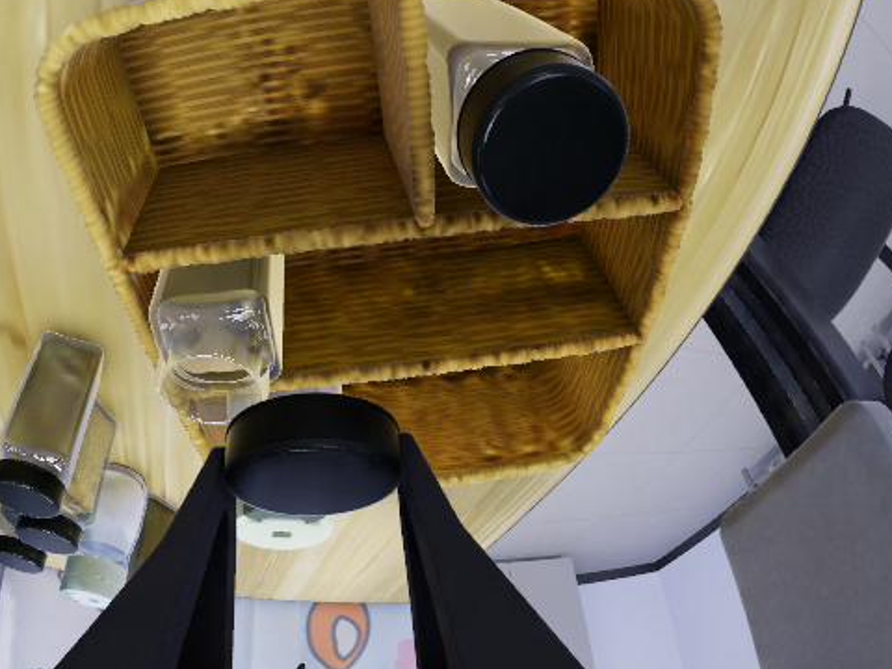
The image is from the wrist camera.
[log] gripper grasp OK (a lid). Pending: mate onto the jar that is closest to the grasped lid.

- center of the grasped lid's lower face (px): (312, 438)
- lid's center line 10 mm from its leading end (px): (313, 475)
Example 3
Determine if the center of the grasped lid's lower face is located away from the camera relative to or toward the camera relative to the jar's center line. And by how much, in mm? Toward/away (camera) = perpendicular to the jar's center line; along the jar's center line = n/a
25 mm toward
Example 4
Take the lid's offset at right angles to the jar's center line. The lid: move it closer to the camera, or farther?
Farther
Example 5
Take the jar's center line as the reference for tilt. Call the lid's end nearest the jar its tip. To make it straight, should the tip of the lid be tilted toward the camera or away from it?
The tip should be tilted 6° away from the camera.
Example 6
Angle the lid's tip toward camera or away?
away
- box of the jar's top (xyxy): [153, 353, 268, 426]
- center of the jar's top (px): (210, 392)
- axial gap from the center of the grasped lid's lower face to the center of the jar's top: 32 mm
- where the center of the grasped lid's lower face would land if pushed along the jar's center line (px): (310, 346)
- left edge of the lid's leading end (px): (225, 434)
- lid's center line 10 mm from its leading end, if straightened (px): (313, 473)
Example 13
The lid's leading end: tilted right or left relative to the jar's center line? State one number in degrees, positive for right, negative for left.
0
